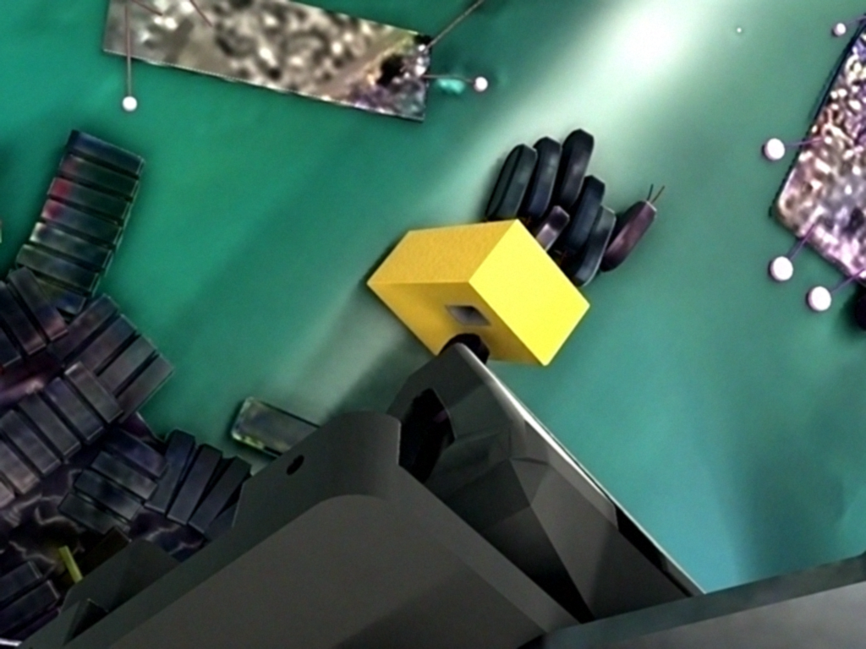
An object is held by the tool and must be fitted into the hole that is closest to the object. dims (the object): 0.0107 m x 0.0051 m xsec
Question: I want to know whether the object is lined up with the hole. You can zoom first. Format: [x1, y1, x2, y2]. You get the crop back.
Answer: [410, 290, 520, 400]
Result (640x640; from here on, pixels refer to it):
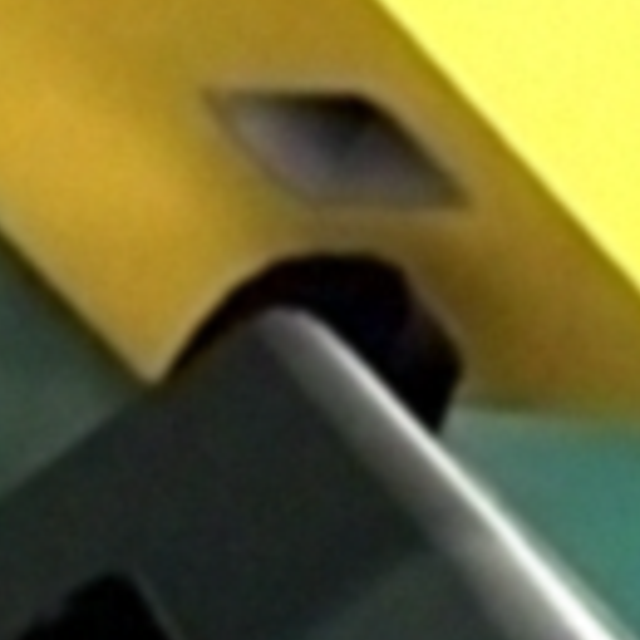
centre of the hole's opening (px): (334, 148)
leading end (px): (382, 280)
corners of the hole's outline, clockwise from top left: (198, 92), (373, 95), (475, 207), (297, 199)
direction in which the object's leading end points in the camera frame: [0.53, -0.77, 0.37]
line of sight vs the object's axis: 67.8°
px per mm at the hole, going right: 28.4
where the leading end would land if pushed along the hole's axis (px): (400, 258)

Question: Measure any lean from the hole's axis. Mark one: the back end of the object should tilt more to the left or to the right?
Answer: left

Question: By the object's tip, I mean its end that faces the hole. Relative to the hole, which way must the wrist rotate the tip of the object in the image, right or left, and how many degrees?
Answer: Right, 3.3 degrees

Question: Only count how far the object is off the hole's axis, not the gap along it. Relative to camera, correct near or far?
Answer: Near

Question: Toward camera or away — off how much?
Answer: 5 mm away from the camera.

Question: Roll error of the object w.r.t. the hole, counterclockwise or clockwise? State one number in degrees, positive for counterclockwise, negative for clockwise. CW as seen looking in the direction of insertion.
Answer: -6.6

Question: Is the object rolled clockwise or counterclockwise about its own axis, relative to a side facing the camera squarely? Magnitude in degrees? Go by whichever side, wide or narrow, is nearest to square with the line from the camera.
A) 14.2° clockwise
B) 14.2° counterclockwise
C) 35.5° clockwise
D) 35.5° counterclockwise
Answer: C
